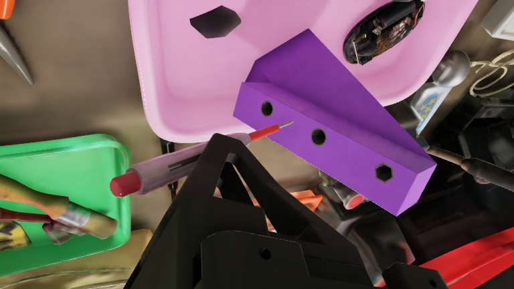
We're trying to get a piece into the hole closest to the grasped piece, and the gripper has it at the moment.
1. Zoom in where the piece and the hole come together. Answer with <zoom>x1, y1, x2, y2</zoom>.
<zoom>260, 80, 360, 180</zoom>
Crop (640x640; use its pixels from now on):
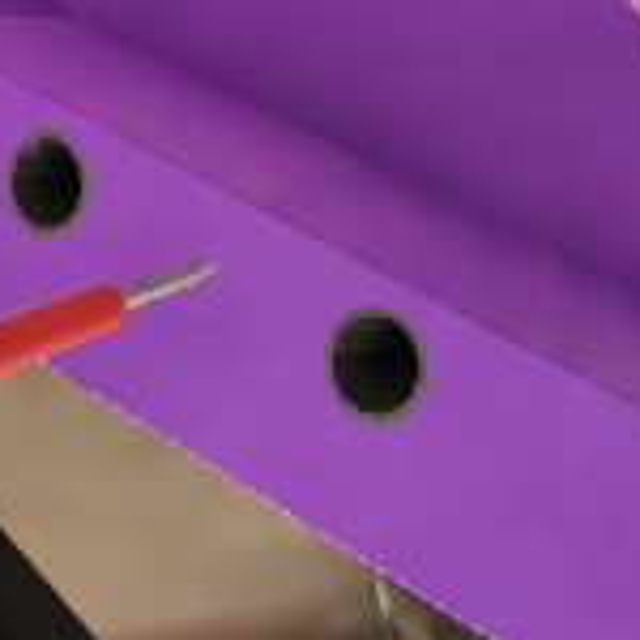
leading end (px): (214, 263)
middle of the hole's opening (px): (375, 364)
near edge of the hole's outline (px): (418, 360)
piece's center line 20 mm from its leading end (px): (116, 300)
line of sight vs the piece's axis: 29.6°
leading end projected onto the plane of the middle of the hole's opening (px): (283, 257)
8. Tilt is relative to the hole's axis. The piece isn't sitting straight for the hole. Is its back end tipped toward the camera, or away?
Toward
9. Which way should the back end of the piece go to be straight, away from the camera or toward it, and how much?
Away from the camera, 6.8 degrees.
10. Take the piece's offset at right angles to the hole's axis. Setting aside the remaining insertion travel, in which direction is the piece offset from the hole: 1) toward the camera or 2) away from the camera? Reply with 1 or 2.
2
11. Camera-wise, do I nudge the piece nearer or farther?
nearer
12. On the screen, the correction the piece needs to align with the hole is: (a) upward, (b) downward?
(b) downward
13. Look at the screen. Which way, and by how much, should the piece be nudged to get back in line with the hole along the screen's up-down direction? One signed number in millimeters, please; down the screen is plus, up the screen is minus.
+12.3 mm
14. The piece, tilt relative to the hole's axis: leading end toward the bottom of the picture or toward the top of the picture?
up
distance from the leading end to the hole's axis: 15.6 mm
